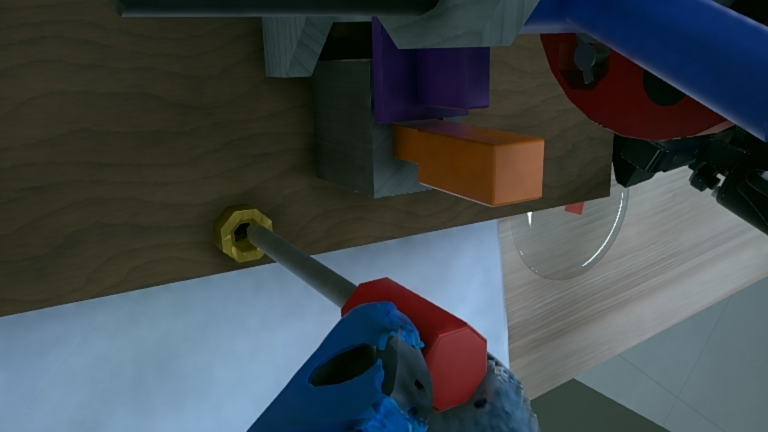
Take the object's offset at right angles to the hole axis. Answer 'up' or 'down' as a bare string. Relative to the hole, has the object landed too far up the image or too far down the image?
up

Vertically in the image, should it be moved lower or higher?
Lower
